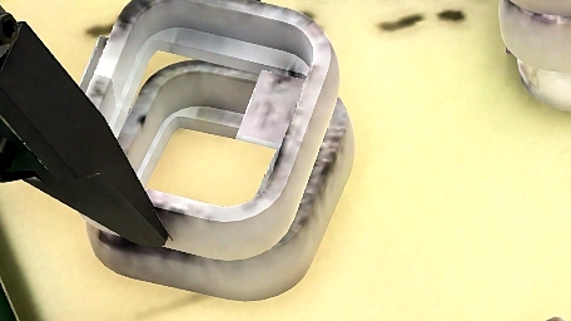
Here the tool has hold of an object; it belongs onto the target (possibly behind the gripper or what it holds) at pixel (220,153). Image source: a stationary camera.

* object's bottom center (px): (204, 135)
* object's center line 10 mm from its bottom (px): (200, 104)
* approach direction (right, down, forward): [0.00, 0.73, 0.69]
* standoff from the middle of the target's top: 8.8 mm
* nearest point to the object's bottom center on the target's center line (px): (218, 119)
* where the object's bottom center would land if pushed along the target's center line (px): (206, 169)
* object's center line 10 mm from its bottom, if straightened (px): (201, 95)
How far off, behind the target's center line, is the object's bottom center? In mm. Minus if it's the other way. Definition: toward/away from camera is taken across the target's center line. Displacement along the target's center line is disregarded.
-4.0
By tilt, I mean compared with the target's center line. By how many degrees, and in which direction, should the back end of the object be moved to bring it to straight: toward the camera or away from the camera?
13°, away from the camera
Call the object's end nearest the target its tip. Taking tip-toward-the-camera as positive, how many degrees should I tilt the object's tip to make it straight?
13 degrees
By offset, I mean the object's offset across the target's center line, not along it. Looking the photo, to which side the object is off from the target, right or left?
Left
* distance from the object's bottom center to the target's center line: 4.9 mm
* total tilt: 13°
